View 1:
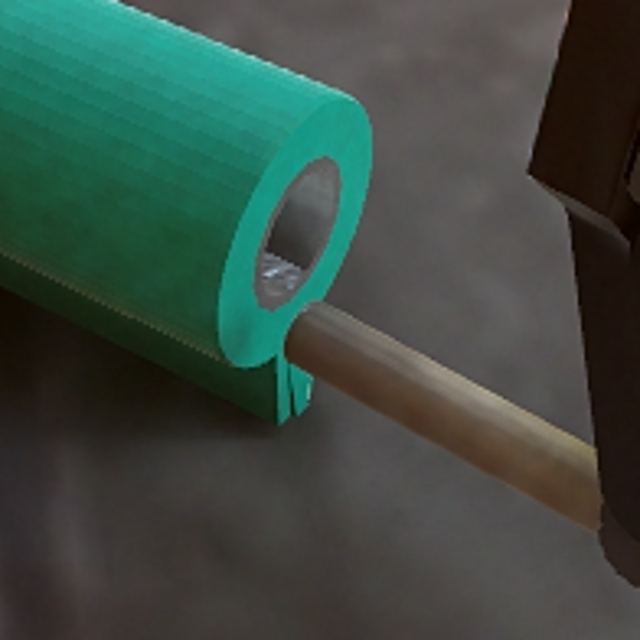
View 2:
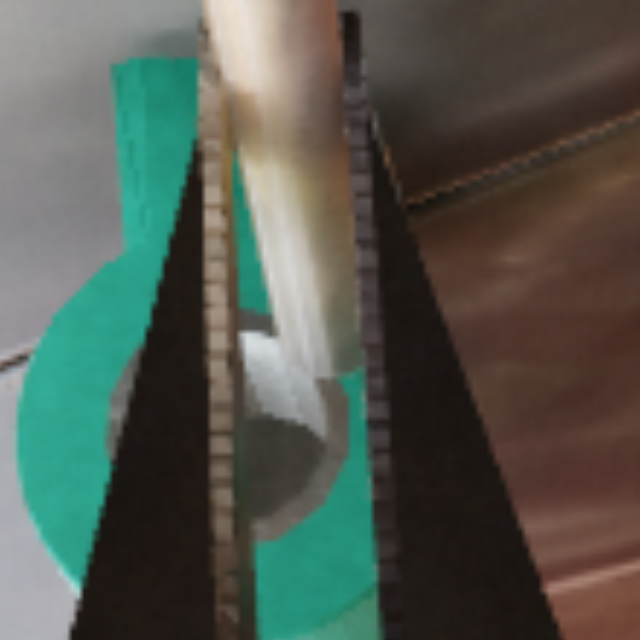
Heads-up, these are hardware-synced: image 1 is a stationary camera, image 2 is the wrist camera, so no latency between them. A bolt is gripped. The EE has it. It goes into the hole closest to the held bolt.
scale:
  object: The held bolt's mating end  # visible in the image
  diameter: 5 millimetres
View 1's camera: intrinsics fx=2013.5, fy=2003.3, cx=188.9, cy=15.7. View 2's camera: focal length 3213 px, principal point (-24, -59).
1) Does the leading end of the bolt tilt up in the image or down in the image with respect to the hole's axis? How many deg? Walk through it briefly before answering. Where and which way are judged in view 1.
Leading end at (299, 328)
20 mm back along its center line: (552, 467)
If it were straight, that would be at (558, 450)
The difference has a component of 18.5 px down in the image
At about 15.27 px/mm, that's 18.5 / 15.27 = 1.2 mm
Its rear end leans asin(1.2 / 20) = 3° that way, so its leading end points up in the image
Final answer: up, 3 deg

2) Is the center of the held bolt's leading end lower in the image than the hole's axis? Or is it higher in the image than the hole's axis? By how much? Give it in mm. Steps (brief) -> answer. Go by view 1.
Leading end at (299, 328), hole at (298, 233)
Gap along the axis ≈ 3.8 mm
Pushed straight in, it lands at (254, 307)
Its miss has a component of 85.2 px down in the image
Scale that way ≈ 13.97 px/mm
Offset = 85.2 / 13.97 = 6.1 mm
Final answer: lower, 6.1 mm

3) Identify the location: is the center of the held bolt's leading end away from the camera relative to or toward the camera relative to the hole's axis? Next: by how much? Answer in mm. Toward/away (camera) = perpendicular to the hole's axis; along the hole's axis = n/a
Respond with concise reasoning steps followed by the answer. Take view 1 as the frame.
View 1: leading end at (299, 328), hole at (298, 233)
View 2: leading end at (330, 333), hole at (227, 426)
Let g be the gap along the axis, d the offset away from view 1's camera, and s the offset downward in view 1
s ≈ 6.1 mm
In view 1 it looks 2.8 mm out along the axis: 0.93 g + 0.38 d - 0.01 s = 2.8
In view 2 it looks 2.2 mm out along the axis: 0.3 g + 0.86 d + 0.42 s = 2.2
Solving: g = 3.8 mm, d = -1.7 mm
Final answer: toward, 1.7 mm

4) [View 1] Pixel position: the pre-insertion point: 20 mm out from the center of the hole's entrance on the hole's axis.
(549, 345)

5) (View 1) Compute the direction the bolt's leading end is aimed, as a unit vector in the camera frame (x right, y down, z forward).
[-0.81, -0.39, 0.45]

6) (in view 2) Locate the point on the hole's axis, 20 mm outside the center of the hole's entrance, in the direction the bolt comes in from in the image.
(172, 297)

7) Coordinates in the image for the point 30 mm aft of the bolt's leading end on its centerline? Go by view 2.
(279, 60)

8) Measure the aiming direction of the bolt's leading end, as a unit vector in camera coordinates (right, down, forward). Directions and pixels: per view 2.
[0.16, 0.47, 0.87]

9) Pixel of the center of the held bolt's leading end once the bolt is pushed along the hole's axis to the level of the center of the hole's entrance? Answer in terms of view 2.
(337, 356)

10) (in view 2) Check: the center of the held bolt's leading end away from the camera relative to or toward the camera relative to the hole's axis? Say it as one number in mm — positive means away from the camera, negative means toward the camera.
1.5

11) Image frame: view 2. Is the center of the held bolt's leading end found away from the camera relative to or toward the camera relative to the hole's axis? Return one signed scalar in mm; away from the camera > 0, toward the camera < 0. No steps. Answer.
1.5
